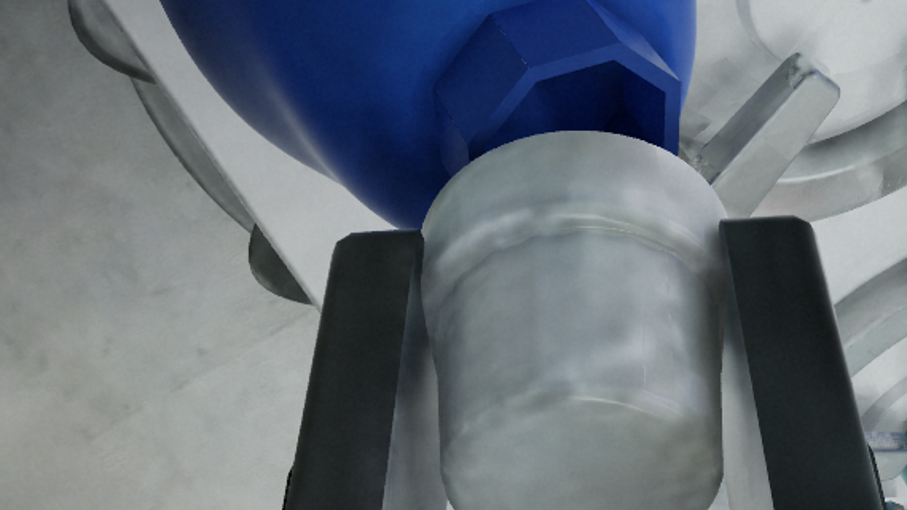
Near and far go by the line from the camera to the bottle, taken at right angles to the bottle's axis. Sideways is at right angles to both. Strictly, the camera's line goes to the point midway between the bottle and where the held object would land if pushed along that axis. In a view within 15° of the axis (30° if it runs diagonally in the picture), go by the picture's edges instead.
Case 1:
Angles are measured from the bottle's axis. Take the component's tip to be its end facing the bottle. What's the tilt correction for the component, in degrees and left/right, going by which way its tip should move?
20° left
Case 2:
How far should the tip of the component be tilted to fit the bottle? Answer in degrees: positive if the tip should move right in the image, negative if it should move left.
-20°
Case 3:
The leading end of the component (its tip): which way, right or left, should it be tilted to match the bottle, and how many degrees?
Left, 20°
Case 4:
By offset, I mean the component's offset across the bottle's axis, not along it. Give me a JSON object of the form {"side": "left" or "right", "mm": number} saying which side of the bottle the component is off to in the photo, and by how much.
{"side": "left", "mm": 5}
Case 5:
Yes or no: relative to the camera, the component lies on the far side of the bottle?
Yes
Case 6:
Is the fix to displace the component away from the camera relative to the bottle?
No
